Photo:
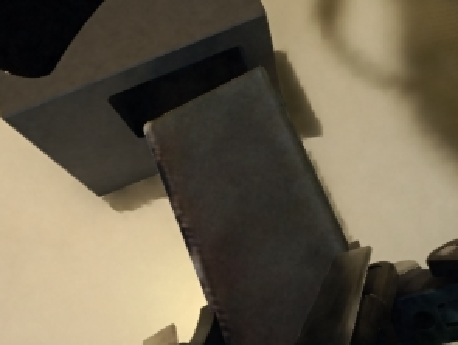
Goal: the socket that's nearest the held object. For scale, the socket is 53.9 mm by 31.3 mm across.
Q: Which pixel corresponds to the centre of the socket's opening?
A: (187, 94)

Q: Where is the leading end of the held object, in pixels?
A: (213, 108)

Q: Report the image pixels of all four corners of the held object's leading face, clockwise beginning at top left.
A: (140, 123), (260, 61), (278, 94), (172, 148)

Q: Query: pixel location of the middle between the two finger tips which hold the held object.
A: (294, 294)

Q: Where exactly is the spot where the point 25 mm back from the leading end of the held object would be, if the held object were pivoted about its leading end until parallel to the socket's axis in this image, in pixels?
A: (234, 161)

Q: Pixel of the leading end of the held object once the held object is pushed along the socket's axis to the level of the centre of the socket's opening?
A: (204, 87)

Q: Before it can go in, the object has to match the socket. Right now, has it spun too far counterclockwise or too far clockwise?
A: counterclockwise

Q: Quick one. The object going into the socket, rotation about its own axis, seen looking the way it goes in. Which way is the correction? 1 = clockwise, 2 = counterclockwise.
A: 1

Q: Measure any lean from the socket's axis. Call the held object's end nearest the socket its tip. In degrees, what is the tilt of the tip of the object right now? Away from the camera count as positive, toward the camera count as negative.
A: -5°

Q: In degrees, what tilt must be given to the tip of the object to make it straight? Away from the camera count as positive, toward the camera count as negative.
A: +5°

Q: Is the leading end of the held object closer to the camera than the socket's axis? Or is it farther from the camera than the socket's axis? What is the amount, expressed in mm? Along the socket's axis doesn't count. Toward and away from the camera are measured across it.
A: 0.7 mm closer

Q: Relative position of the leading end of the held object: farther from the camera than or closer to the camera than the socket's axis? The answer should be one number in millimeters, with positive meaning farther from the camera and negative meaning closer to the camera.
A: -0.7

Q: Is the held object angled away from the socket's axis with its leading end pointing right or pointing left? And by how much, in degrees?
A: 1° left

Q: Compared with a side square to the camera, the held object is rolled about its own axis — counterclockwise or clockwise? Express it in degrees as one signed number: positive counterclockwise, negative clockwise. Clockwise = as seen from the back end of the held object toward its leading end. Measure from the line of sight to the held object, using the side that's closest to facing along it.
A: 10
